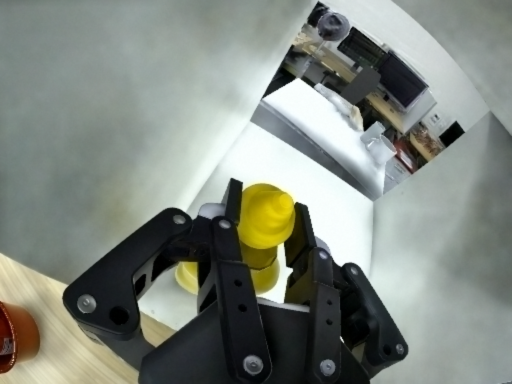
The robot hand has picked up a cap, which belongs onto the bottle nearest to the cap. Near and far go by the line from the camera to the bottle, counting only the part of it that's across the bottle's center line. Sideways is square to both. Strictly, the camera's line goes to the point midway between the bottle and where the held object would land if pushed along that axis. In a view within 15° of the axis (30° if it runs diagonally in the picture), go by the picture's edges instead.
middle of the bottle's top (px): (255, 245)
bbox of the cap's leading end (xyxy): [230, 189, 287, 249]
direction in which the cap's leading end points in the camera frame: [-0.34, 0.34, 0.88]
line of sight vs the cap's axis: 26°
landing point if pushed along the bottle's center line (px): (253, 225)
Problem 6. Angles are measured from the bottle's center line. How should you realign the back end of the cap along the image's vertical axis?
Tilt it up
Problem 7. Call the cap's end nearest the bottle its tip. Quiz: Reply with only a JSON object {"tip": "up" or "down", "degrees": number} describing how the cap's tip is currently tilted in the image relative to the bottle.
{"tip": "up", "degrees": 5}
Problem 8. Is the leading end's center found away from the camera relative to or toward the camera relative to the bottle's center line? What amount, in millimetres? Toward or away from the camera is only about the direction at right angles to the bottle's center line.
away, 8.9 mm
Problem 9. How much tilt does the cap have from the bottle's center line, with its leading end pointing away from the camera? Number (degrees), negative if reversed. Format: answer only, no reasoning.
9
